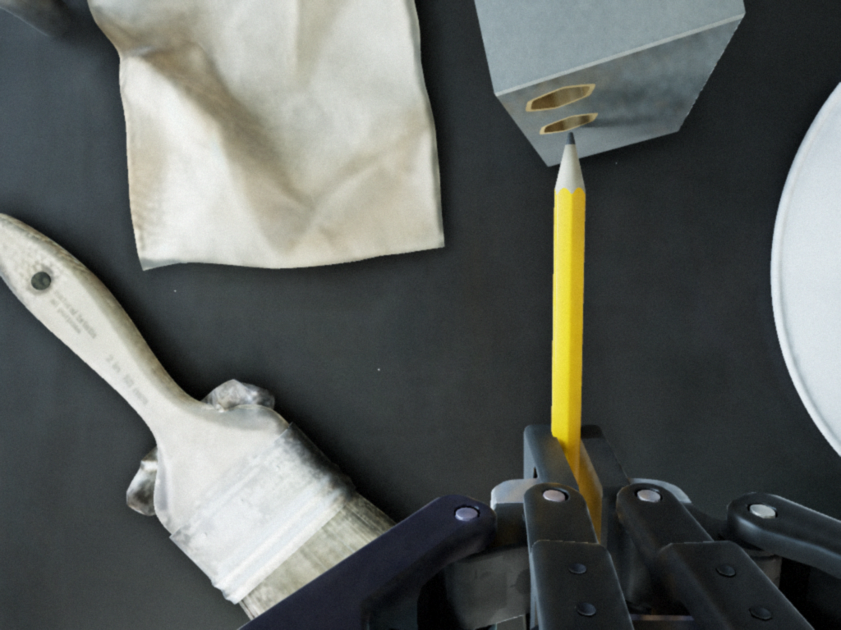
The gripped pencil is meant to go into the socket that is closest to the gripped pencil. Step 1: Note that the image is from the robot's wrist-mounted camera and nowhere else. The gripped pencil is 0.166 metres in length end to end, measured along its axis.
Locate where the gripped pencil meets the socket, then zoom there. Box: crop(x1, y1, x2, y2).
crop(510, 90, 680, 260)
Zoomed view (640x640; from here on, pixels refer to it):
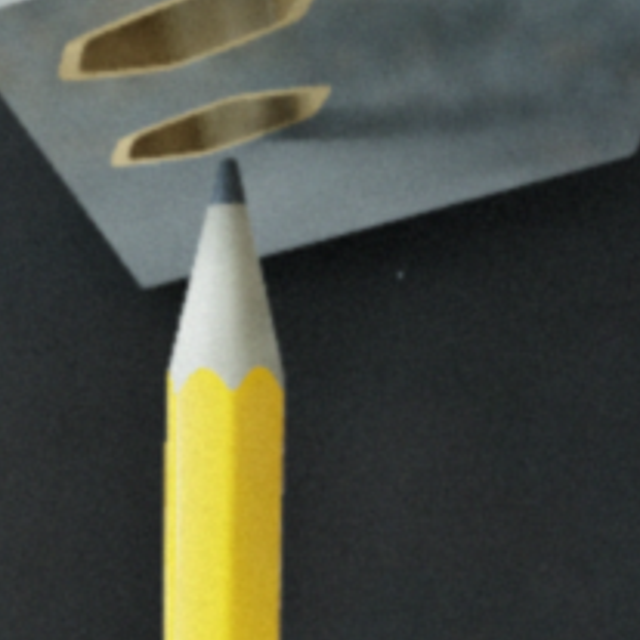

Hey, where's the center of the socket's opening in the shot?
[218, 127]

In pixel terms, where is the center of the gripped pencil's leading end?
[228, 158]

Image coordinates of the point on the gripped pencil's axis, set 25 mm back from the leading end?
[222, 548]

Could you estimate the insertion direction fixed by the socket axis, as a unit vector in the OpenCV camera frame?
[-0.22, -0.98, -0.04]

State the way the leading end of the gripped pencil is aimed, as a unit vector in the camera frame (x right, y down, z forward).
[-0.02, -0.99, -0.15]

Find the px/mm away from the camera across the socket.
3.3

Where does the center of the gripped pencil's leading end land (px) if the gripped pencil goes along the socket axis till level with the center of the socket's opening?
[221, 126]

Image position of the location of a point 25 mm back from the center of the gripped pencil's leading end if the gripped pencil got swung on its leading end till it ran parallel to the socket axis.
[307, 537]

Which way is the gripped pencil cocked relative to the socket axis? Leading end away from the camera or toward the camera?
Toward

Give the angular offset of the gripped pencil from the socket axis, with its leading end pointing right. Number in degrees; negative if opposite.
13
